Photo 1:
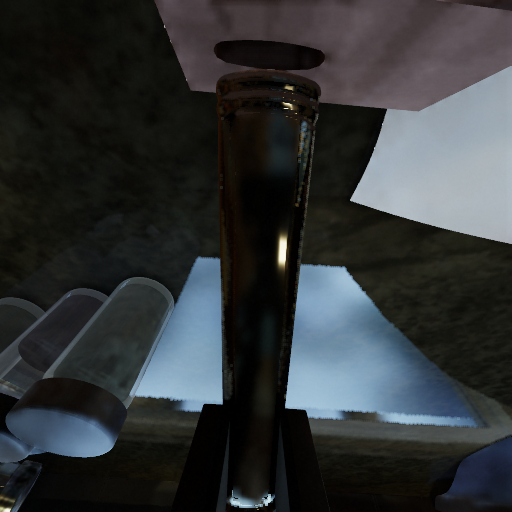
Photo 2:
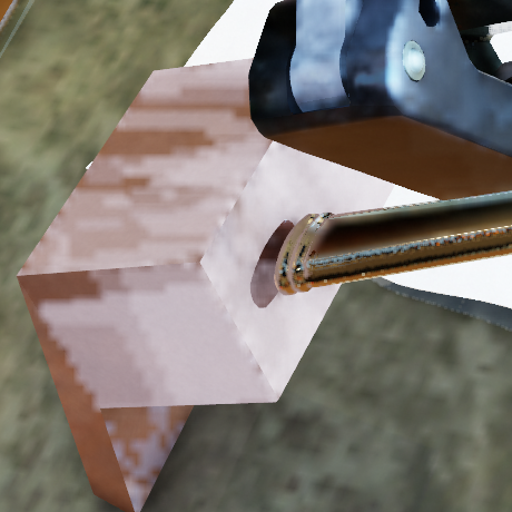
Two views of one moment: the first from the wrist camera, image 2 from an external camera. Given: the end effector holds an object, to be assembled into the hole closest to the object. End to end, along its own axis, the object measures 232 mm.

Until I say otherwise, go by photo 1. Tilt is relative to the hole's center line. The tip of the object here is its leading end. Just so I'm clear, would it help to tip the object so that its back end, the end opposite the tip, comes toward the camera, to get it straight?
No
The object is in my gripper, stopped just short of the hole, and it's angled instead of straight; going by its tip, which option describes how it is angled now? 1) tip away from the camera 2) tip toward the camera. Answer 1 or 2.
1
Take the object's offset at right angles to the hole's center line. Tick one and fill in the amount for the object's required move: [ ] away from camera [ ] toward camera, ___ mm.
Away from camera, 2 mm
